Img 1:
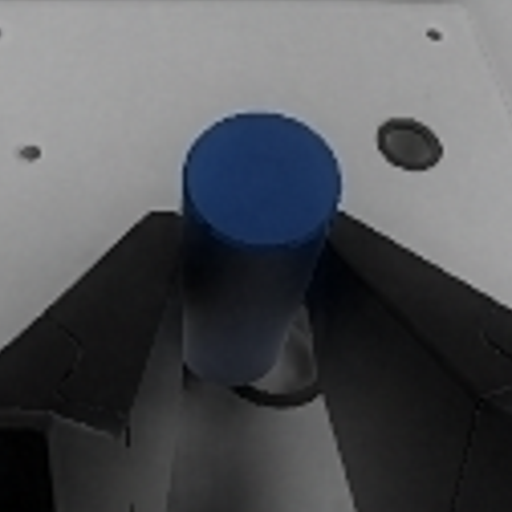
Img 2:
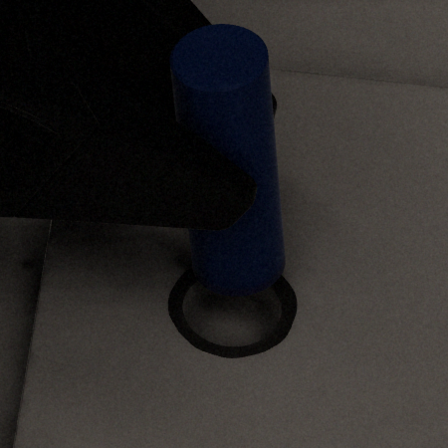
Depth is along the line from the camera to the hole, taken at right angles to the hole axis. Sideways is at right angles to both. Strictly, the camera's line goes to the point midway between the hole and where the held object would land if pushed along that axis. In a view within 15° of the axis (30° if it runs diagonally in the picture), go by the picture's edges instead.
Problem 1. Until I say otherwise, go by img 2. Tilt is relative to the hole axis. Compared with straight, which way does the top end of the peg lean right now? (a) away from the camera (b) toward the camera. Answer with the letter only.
a
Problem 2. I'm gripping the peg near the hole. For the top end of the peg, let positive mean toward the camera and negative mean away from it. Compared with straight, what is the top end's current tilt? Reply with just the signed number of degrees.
-5
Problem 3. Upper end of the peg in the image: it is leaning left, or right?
left
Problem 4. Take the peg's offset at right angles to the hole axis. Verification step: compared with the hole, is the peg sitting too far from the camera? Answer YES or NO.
YES
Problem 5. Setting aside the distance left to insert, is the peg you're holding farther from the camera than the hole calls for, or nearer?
Farther
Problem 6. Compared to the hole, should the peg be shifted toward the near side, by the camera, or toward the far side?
Toward the near side, 7.4 mm.
